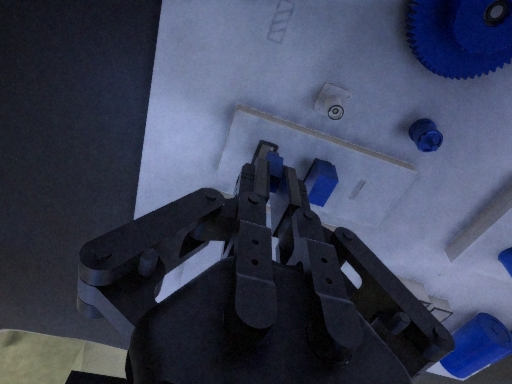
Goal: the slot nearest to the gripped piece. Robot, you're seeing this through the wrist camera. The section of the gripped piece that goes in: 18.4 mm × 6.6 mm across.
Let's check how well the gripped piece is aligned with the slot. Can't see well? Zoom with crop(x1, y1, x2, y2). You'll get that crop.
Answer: crop(220, 110, 320, 210)
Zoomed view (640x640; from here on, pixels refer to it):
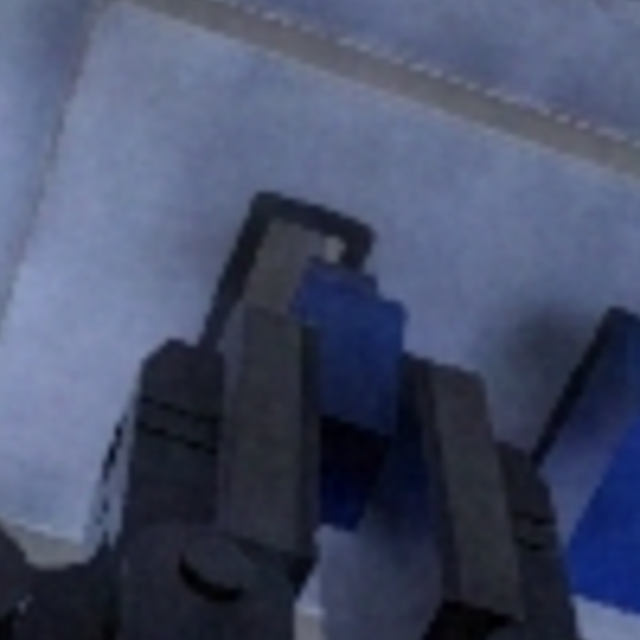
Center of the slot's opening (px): x=276, y=312
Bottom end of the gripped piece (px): x=309, y=350
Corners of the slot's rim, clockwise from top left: x=272, y=216, x=347, y=241, x=279, y=402, x=208, y=379
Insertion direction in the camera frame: [0.08, -0.60, 0.80]
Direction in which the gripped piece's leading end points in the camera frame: [-0.02, -0.46, 0.89]
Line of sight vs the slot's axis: 31.1°
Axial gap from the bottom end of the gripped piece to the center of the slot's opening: 5 mm
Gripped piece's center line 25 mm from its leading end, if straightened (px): x=296, y=505
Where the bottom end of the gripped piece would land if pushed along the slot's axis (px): x=312, y=325
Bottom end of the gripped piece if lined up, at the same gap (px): x=273, y=337

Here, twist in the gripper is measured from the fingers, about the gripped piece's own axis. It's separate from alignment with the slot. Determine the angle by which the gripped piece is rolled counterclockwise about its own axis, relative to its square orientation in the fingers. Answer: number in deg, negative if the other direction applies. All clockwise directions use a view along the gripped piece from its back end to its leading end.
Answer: 1.0

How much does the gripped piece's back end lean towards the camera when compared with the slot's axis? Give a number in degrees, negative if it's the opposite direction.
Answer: 9.7

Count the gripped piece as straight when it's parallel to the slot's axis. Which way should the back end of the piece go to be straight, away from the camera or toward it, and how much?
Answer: Away from the camera, 9.7 degrees.

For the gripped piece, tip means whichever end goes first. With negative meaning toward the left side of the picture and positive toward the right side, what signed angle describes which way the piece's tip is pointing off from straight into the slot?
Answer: -4.8°

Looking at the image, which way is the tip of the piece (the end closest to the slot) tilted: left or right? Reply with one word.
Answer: left
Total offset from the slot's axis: 4 mm
